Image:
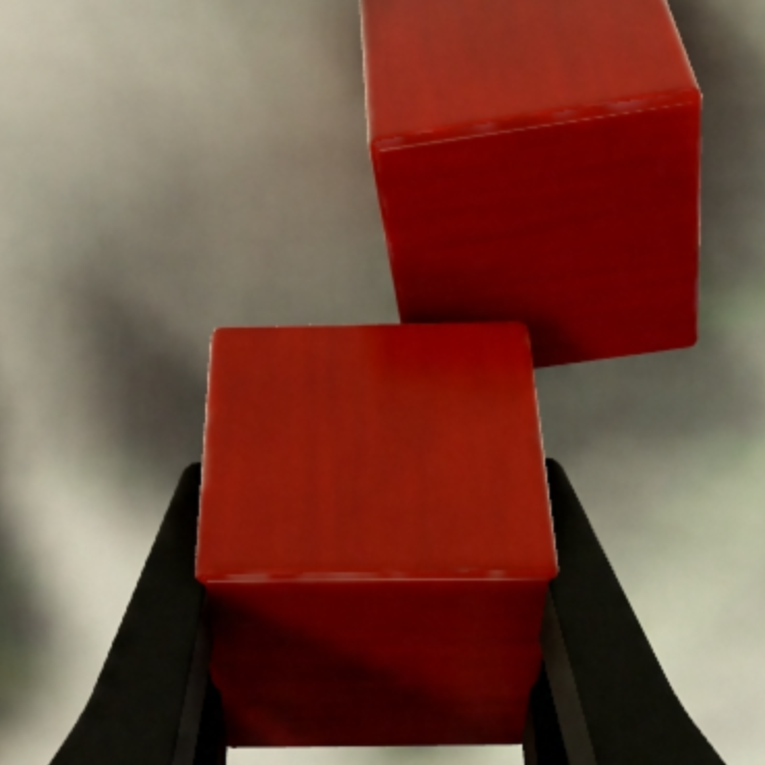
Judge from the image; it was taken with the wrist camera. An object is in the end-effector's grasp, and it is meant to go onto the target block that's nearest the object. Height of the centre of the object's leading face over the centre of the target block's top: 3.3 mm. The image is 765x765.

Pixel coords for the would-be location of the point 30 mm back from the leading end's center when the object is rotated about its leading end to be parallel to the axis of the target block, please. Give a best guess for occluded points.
(380, 644)
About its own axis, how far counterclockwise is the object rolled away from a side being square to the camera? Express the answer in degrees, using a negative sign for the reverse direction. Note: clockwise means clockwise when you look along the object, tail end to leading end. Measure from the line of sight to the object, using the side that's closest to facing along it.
-1.2
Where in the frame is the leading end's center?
(368, 422)
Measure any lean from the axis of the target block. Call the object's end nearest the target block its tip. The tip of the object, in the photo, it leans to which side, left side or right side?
right
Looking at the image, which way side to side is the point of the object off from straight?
Right
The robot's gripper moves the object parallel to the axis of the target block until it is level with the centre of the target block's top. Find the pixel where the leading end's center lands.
(367, 401)
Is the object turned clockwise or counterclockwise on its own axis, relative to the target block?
clockwise
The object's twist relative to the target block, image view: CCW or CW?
CW
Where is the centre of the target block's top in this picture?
(544, 254)
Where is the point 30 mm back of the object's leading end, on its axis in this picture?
(375, 662)
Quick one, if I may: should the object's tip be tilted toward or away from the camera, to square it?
Away
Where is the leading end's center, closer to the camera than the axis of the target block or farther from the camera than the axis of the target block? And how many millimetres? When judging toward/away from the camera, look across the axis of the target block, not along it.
farther, 17 mm
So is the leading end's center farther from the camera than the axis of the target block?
yes
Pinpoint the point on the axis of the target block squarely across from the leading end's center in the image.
(548, 275)
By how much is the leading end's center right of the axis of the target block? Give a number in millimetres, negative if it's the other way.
-20
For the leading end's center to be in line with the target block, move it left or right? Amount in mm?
right, 20 mm
